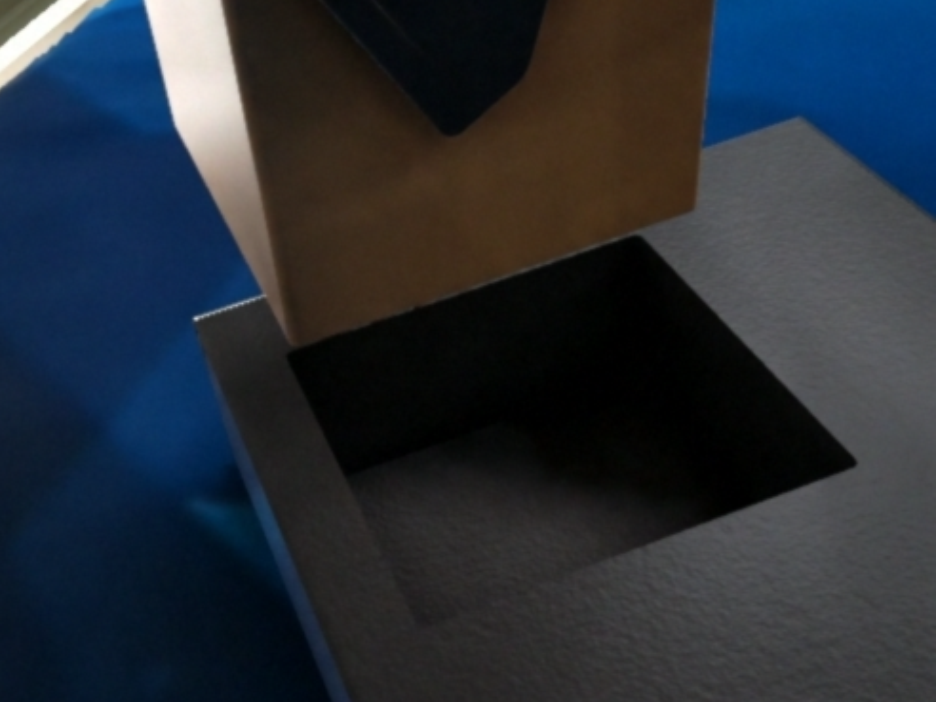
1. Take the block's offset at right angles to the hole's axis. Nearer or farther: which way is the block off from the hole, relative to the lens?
Farther

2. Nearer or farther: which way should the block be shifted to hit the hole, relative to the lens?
Nearer

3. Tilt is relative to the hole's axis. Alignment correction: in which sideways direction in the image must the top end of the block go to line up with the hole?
Left

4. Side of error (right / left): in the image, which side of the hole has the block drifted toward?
Left

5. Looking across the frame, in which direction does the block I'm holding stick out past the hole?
To the left.

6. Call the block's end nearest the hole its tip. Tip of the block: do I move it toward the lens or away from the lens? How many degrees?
Toward the lens, 4°

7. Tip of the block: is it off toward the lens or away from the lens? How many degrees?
Away from the lens, 4°

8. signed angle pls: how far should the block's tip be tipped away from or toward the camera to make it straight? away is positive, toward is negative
-4°

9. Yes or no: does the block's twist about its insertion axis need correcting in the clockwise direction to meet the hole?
Yes

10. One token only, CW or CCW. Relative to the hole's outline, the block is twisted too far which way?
CCW

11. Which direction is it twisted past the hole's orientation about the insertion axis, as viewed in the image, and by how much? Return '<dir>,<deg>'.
counterclockwise,2
